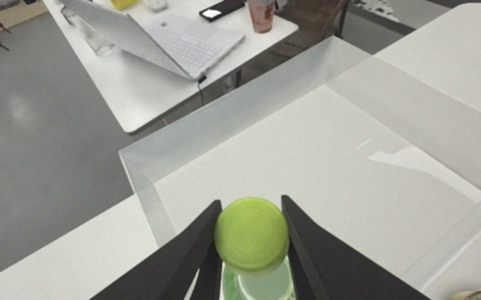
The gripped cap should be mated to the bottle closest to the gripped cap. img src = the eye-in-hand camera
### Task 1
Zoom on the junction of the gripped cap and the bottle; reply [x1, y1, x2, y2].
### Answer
[190, 160, 330, 300]
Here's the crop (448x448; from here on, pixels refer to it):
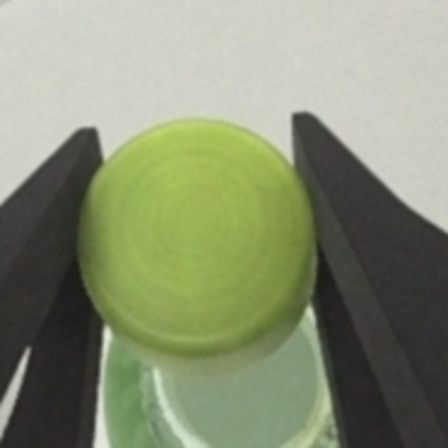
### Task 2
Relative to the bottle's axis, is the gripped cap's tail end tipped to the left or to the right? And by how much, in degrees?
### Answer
0 deg
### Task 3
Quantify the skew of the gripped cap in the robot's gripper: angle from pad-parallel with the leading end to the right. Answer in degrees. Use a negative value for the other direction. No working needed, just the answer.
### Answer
1
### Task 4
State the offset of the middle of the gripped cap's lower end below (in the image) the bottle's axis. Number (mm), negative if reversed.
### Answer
-9.7
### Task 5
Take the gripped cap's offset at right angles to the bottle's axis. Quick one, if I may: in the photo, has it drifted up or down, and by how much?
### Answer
Up, 9.7 mm
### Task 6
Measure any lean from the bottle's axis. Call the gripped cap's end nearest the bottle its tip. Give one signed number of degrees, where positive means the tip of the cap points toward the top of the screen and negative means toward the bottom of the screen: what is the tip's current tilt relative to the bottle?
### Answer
-5
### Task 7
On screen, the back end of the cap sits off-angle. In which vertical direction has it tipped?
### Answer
Up
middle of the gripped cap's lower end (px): (201, 253)
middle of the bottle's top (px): (239, 358)
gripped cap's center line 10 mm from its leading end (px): (193, 226)
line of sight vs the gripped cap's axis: 19 deg
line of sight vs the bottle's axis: 7 deg
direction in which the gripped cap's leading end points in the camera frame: [0.13, 0.63, 0.76]
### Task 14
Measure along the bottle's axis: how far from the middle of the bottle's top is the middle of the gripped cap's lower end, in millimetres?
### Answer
Can't tell exactly from nearly end-on: probably 21 to 35 mm. A look from the side would help.
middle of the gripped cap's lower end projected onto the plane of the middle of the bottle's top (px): (215, 292)
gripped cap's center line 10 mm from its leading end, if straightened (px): (194, 234)
